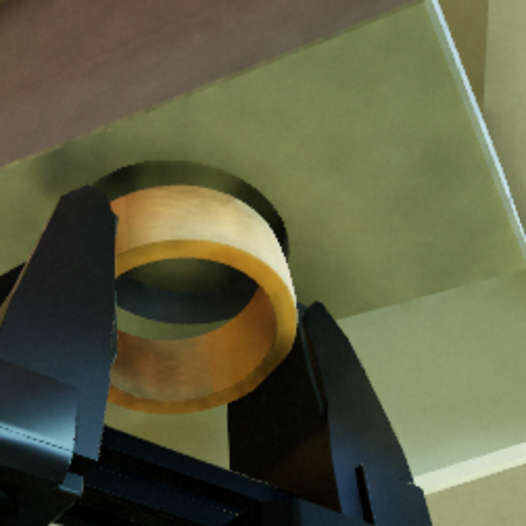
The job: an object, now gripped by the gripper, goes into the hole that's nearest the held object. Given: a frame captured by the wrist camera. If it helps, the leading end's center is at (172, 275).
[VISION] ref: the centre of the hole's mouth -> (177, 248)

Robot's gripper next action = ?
Tilt the object's rear end 10 degrees left and 5 degrees away from the camera, pivoting on its leading end. Then push it straight in.
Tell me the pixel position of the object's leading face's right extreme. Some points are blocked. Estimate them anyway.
(280, 279)
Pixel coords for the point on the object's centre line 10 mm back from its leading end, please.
(176, 313)
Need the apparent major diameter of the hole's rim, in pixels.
222
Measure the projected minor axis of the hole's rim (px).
162
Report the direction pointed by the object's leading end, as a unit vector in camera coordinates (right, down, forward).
[-0.08, -0.55, 0.83]
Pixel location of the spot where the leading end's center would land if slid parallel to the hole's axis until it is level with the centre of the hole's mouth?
(176, 247)
